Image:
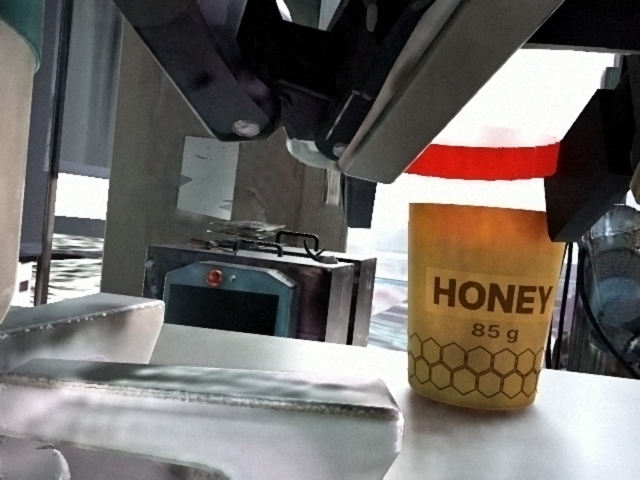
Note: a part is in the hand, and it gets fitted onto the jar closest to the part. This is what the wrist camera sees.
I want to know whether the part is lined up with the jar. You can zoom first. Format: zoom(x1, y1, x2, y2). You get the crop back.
zoom(250, 0, 640, 390)
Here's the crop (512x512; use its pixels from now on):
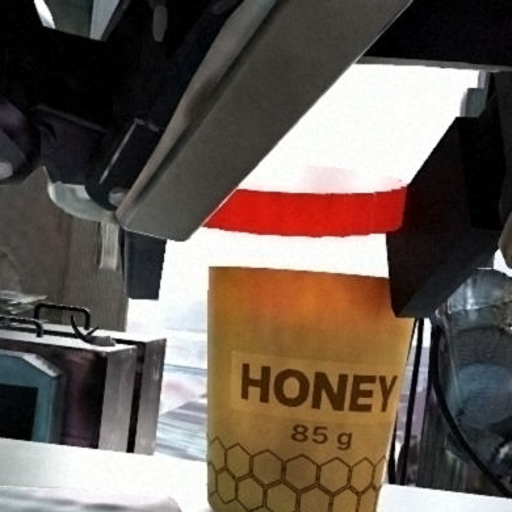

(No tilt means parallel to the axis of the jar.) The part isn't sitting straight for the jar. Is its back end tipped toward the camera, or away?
Toward

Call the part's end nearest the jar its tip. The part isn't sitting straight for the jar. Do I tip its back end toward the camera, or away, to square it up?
Away

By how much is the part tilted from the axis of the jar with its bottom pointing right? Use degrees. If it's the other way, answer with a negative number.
0

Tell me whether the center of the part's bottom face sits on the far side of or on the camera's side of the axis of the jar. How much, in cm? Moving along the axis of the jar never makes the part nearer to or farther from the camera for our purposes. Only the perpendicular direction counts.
Hard to tell from this view: somewhere between 2.10 cm to the camera's side and 0.80 cm to the far side. A closer look or another angle would help.

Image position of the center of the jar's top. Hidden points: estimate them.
(311, 273)

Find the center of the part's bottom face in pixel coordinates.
(272, 213)

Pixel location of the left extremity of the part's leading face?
(149, 204)

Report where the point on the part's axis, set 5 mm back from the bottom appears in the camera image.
(275, 188)

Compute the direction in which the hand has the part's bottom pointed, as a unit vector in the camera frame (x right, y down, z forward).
[-0.03, 0.96, 0.28]

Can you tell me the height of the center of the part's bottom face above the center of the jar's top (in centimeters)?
1.09 cm

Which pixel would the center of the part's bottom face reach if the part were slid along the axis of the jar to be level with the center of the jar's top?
(267, 267)
